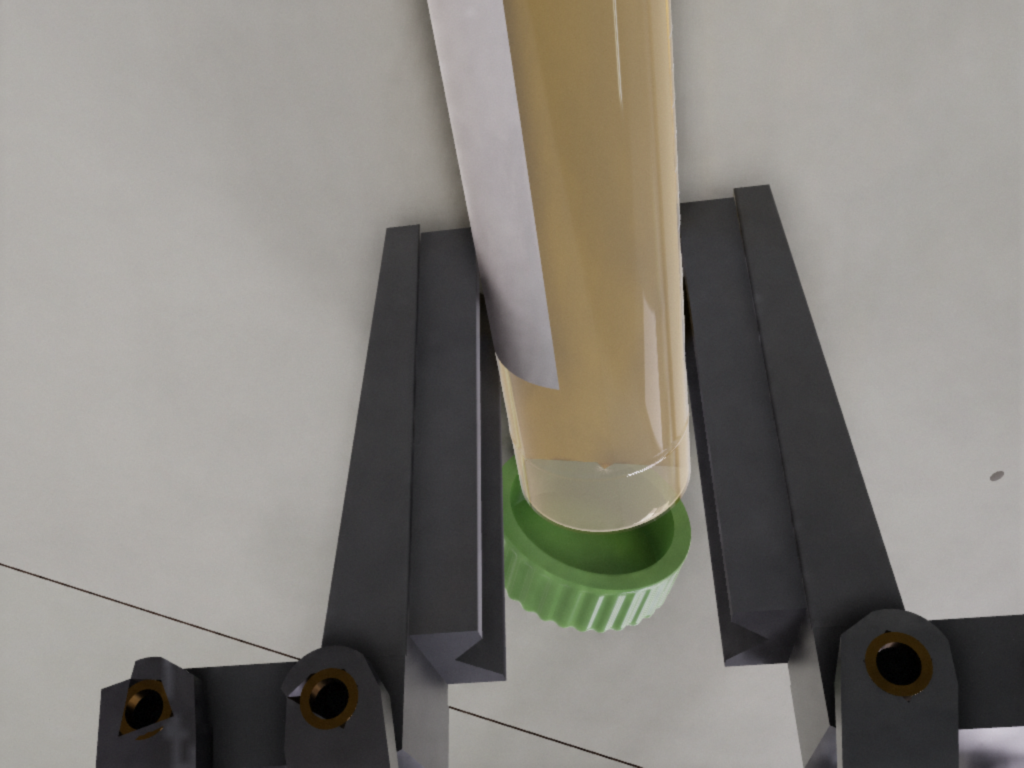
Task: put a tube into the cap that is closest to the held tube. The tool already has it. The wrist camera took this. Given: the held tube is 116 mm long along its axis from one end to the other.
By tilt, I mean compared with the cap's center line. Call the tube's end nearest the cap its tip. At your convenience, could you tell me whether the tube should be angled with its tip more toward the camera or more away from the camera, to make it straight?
Toward
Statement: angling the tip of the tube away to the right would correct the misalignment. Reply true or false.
false
